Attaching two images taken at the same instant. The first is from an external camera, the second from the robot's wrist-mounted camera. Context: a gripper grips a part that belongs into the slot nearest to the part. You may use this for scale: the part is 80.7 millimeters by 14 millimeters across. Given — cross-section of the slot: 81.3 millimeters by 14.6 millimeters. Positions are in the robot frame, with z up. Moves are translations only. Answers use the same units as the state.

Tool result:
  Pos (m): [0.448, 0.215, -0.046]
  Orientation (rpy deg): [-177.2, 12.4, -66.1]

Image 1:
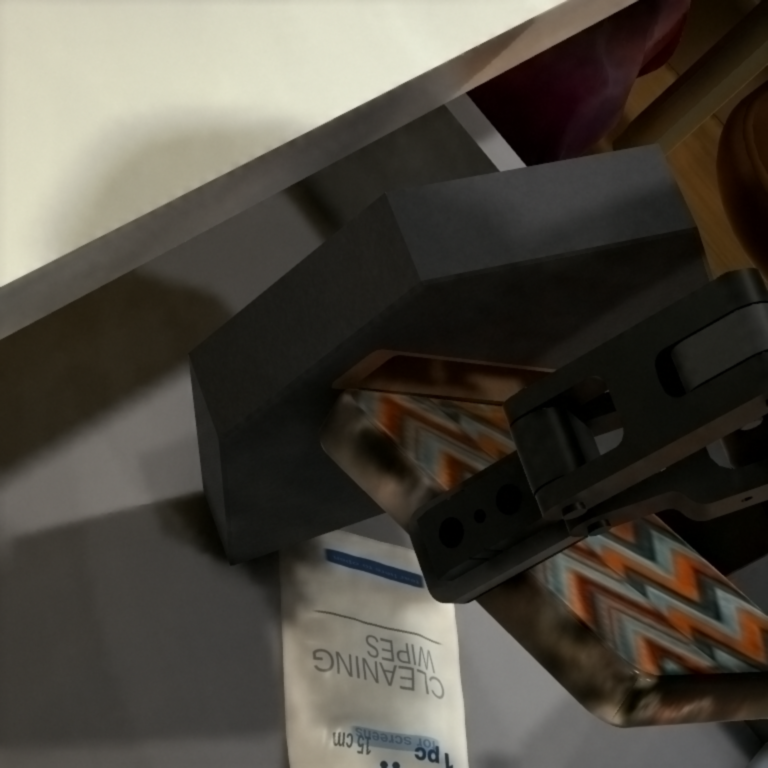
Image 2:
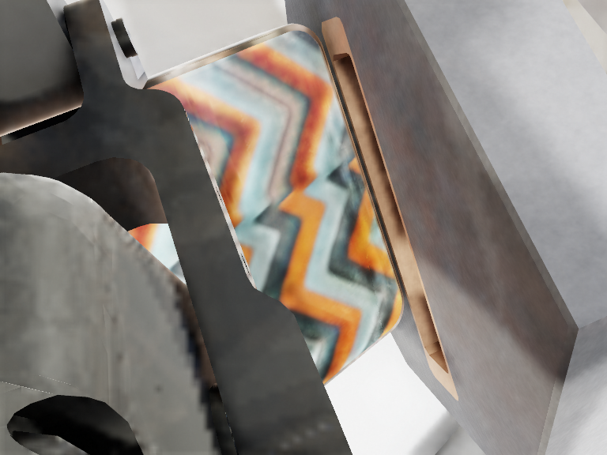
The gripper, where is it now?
[0.448, 0.215, -0.046]
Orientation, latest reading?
[-177.2, 12.4, -66.1]
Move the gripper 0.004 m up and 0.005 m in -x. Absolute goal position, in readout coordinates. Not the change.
[0.443, 0.215, -0.042]
